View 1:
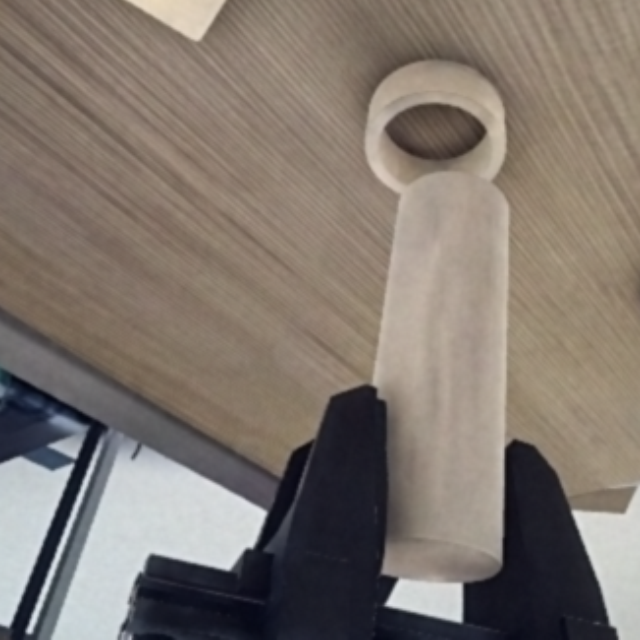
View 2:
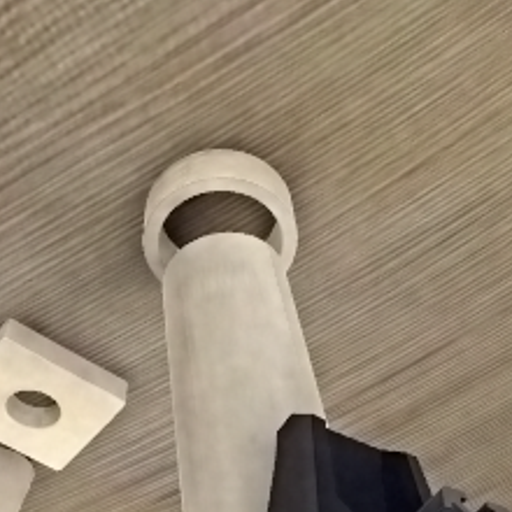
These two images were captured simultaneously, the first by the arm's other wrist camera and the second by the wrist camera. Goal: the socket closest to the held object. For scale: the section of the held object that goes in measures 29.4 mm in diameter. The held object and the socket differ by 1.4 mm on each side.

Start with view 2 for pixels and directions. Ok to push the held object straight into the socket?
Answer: Not yet. Swing the held object's tail end 5° to the left and 3° nearer to the camera, pivoting on its leading end. Shift the held object 5.7 mm further from the camera. Then push it straight in.
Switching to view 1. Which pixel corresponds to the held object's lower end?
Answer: [453, 207]
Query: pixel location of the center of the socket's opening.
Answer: [434, 150]
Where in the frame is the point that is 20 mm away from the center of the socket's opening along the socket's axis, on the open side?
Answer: [432, 198]
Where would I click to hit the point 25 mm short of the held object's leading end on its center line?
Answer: [447, 283]
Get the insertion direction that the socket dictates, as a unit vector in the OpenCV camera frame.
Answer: [0.04, -0.73, 0.68]
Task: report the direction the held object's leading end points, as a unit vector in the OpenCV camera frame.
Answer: [0.09, -0.78, 0.61]
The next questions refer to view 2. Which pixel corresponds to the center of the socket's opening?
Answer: [220, 244]
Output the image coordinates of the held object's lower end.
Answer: [223, 279]
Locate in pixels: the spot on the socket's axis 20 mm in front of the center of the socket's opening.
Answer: [222, 290]
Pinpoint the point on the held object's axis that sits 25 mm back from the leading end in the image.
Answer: [236, 352]
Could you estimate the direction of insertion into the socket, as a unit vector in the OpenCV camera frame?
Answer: [0.02, -0.40, 0.92]
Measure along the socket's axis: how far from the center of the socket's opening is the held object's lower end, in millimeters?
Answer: 23.2 mm
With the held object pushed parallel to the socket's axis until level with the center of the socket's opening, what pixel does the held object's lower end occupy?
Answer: [220, 226]
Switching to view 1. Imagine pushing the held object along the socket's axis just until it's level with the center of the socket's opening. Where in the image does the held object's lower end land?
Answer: [454, 152]
